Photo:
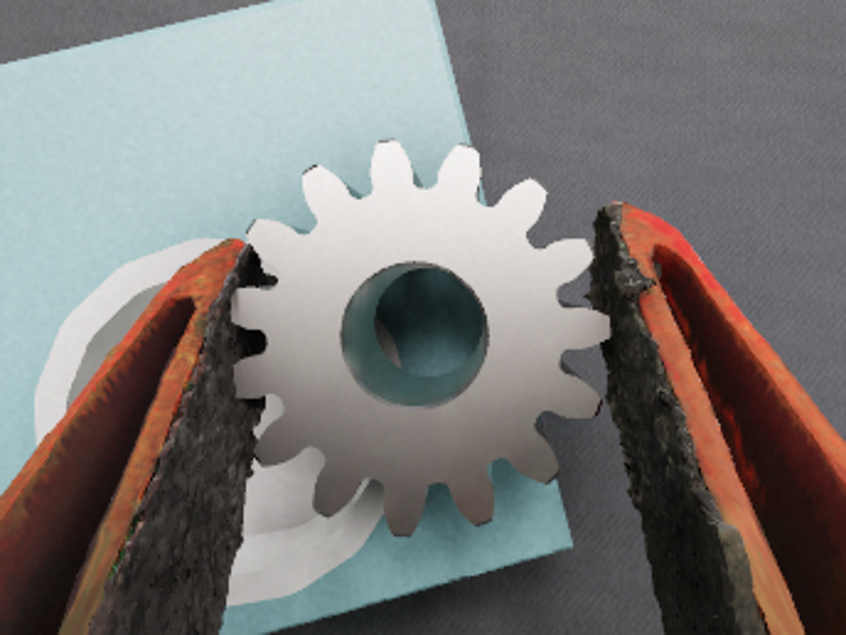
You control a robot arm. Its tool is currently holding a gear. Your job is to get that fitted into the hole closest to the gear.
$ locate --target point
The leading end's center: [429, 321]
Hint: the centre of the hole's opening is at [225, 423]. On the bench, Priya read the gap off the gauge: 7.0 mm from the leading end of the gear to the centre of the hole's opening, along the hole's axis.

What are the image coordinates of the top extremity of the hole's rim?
[224, 267]
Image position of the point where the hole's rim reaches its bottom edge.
[226, 577]
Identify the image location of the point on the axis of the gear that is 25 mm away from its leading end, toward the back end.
[414, 335]
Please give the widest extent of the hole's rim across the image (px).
315 px
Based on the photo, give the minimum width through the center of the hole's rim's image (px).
304 px
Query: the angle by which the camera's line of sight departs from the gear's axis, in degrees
4.8°
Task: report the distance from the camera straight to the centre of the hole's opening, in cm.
12.0 cm
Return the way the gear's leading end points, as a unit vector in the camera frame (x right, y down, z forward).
[-0.01, 0.04, 1.00]
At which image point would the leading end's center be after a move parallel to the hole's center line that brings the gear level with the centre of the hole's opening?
[429, 316]
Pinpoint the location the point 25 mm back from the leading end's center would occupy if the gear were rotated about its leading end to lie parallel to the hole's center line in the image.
[427, 349]
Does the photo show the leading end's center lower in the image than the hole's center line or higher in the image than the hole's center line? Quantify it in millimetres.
Higher, 15.5 mm
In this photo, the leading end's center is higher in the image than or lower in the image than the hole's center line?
Higher
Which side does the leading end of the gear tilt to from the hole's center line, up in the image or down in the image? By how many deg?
Down, 3.3°
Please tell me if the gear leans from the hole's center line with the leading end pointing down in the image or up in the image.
Down
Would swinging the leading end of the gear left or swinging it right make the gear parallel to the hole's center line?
Left
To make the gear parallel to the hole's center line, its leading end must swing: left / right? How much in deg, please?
Left, 3.1°
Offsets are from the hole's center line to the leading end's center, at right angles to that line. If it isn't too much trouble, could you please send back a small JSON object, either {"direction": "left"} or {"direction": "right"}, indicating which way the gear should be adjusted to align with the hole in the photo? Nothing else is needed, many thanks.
{"direction": "left"}
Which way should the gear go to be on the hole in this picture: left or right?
left
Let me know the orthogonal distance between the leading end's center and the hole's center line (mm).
33.6 mm
